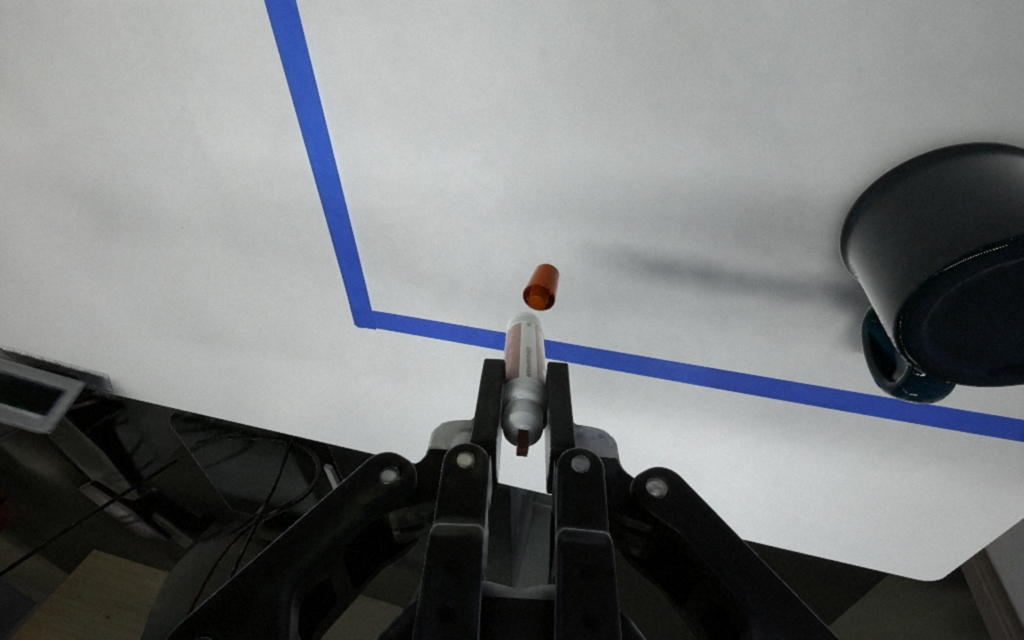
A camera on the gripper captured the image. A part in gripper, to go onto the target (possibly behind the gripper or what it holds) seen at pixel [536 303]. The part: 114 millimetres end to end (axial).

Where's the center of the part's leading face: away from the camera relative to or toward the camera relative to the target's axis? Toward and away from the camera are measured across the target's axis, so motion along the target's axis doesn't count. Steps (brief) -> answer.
Leading end at [524, 329], target at [536, 303]
Gap along the axis ≈ 25.2 mm
Pushed straight on, it lands at [535, 298]
Its miss has a component of 4.7 px toward the camera
Scale that way ≈ 1.45 px/mm
Offset = 4.7 / 1.45 = 3.2 mm
So: toward

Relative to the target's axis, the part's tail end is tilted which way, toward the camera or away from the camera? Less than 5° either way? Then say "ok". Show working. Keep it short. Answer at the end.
If it were straight, the part would be seen about 43° from end-on
It's seen about 17° from end-on
Its tail end leans 43 - 17 = 26° toward the camera, so its leading end points away from the camera
So: toward

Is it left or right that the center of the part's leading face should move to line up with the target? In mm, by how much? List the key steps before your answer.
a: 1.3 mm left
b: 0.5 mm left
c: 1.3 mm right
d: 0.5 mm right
Leading end at [524, 329], target at [536, 303]
Gap along the axis ≈ 25.2 mm
Pushed straight on, it lands at [535, 298]
Its miss has a component of 2.5 px left
Scale that way ≈ 1.88 px/mm
Offset = 2.5 / 1.88 = 1.3 mm
So: c

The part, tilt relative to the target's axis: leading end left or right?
left
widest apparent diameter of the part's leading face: 36 px
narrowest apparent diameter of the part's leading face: 34 px
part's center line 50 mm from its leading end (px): [524, 366]
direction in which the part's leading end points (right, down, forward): [0.03, -0.28, 0.96]
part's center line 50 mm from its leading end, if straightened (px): [497, 406]
